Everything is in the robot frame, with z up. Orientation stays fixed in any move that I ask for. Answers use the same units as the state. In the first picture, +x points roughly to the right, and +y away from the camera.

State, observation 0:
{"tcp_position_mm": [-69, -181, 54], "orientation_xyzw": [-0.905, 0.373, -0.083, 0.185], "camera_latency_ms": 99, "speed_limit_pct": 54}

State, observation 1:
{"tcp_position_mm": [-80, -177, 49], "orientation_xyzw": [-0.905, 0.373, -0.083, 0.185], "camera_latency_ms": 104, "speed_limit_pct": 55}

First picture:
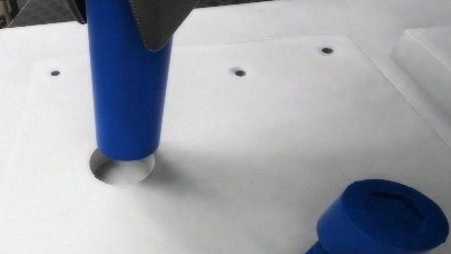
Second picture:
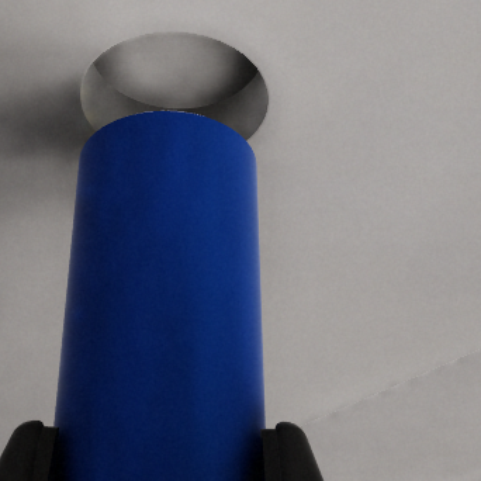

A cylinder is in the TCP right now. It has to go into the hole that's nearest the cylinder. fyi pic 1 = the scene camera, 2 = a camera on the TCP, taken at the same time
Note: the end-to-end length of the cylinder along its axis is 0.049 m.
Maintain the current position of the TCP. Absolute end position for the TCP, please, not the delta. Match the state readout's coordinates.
[-80, -177, 49]

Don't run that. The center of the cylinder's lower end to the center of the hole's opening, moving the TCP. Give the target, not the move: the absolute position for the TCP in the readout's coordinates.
[-82, -178, 43]

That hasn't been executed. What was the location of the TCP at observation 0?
[-69, -181, 54]
